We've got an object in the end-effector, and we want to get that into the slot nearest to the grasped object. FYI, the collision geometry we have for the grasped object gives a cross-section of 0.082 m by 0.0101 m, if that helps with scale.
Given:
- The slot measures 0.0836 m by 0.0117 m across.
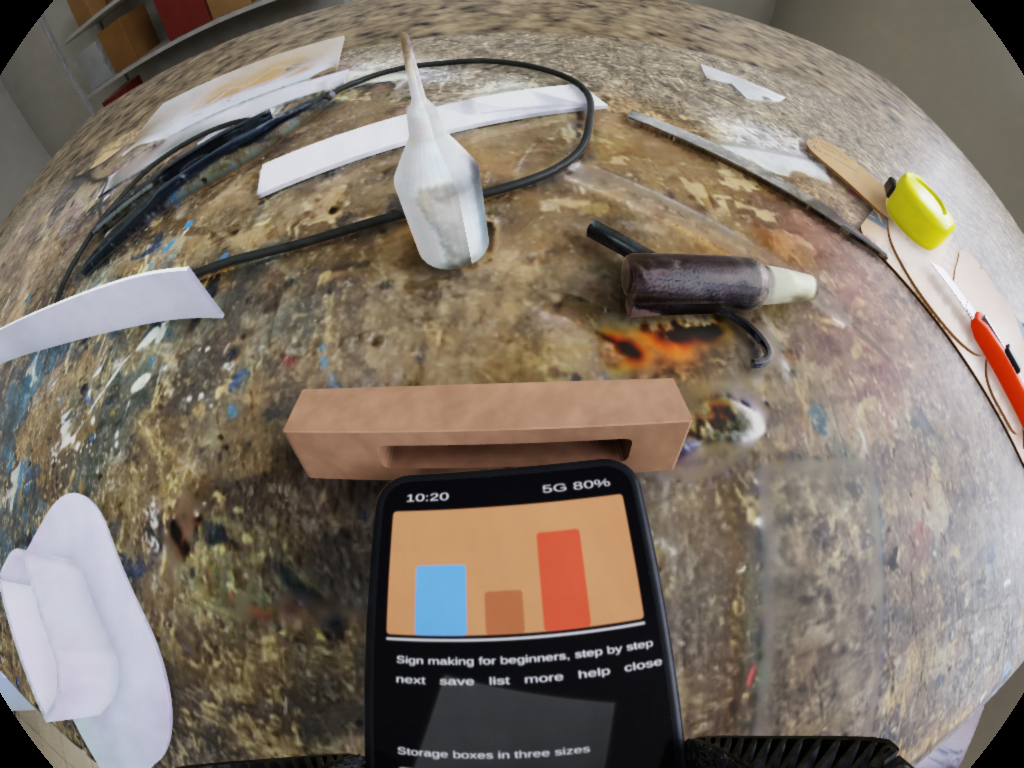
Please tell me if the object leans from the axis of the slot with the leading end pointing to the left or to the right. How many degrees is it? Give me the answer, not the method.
Left, 2 degrees
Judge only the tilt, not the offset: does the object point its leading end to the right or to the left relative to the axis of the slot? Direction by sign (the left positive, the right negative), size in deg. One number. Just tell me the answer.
2
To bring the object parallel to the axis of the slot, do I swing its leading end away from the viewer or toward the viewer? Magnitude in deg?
Away, 10 degrees
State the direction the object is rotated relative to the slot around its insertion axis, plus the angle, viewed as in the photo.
counterclockwise, 4°
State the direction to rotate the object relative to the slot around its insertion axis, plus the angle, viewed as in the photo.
clockwise, 4°
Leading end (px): (505, 473)
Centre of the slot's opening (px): (504, 455)
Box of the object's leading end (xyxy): [395, 456, 617, 485]
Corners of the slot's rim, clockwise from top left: (374, 445), (633, 438), (627, 461), (383, 468)
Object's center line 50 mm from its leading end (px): (514, 633)
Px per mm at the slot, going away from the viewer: 2.0
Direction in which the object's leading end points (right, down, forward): [-0.05, -0.77, 0.64]
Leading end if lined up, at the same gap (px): (504, 470)
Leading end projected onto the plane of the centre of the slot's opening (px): (505, 458)
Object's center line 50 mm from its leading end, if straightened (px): (508, 627)
